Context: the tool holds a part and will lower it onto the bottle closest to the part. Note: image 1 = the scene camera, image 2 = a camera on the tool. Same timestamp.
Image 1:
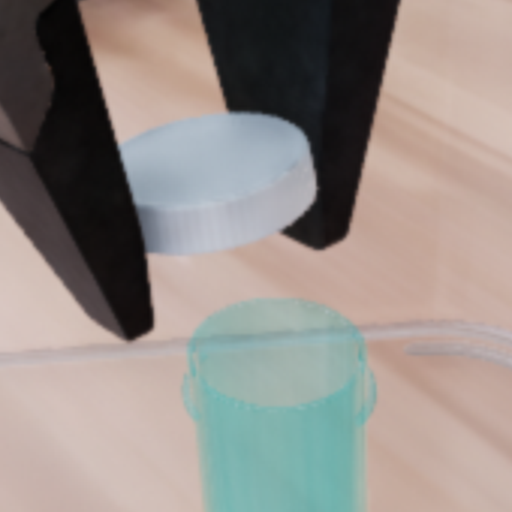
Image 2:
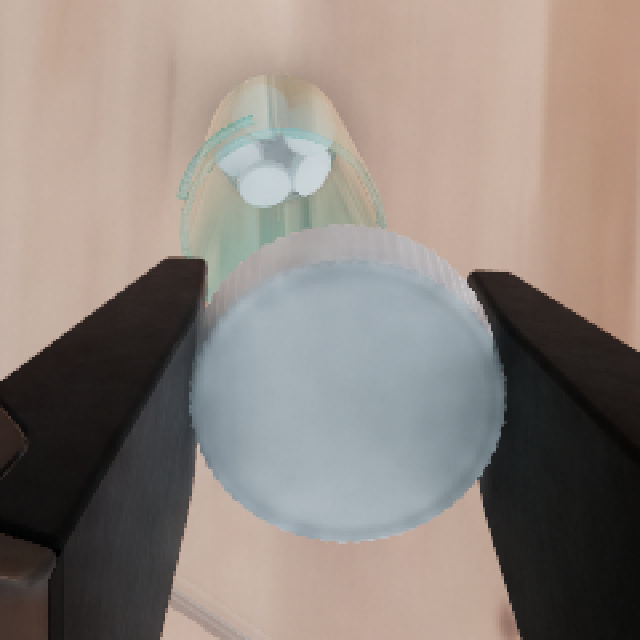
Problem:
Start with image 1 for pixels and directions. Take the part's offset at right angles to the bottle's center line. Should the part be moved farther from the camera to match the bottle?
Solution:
No

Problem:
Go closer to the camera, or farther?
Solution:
Closer.

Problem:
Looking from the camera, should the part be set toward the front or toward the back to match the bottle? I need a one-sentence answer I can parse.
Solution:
It should be set toward the front.

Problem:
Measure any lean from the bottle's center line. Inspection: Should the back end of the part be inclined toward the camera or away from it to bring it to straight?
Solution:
The back end should be inclined 9° toward the camera.

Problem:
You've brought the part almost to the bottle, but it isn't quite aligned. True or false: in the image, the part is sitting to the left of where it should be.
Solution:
True

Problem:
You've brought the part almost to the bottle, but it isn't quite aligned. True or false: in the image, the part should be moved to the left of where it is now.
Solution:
False

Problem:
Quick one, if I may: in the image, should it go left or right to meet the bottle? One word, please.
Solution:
right

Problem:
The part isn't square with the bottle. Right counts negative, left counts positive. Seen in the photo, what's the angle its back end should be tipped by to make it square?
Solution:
-6°

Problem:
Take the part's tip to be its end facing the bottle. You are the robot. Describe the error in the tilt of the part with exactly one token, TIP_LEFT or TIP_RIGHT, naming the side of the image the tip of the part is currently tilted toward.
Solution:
TIP_RIGHT
